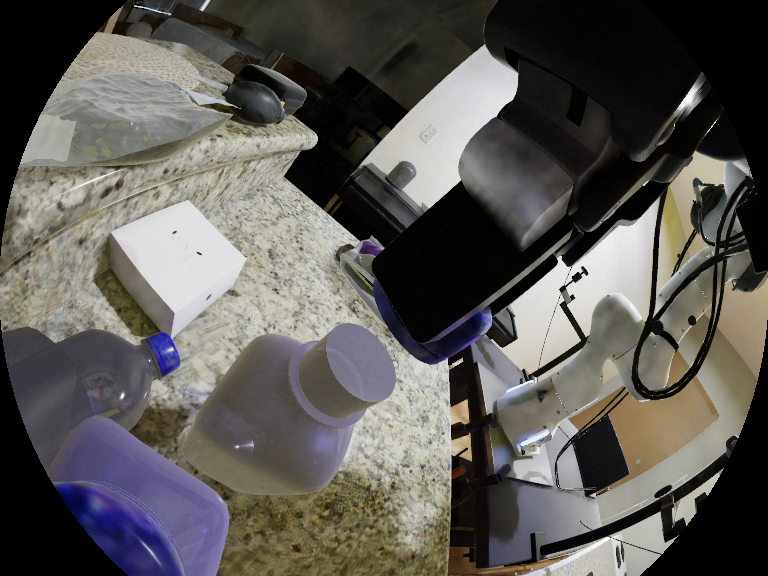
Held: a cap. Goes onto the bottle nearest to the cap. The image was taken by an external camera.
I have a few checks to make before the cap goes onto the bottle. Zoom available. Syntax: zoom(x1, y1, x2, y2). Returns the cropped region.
zoom(290, 230, 520, 460)
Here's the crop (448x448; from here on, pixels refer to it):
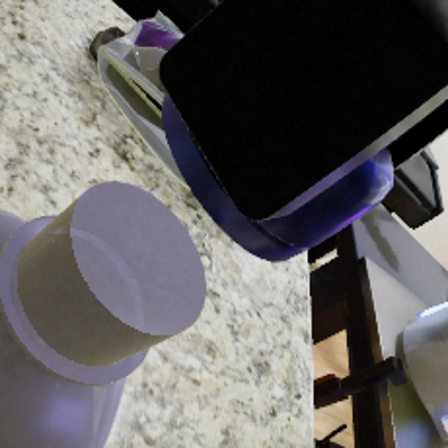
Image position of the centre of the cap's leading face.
x=235, y=169
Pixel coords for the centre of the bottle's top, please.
x=144, y=254
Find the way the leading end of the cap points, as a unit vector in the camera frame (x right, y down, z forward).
[-0.72, 0.57, 0.40]
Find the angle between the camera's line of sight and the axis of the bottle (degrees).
49°
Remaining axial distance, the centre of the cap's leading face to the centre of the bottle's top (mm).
16.7 mm
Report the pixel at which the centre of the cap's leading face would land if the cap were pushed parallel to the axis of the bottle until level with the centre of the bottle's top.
x=162, y=224
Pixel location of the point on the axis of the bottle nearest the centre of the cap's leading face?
x=222, y=198
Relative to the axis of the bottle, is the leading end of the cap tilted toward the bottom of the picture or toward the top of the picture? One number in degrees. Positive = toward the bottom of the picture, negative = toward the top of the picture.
-2
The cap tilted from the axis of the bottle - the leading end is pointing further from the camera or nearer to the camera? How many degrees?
Nearer, 4°
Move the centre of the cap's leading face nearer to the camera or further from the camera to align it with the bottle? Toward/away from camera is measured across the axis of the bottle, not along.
Nearer
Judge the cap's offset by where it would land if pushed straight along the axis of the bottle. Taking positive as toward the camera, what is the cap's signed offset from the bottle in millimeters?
-8.2 mm
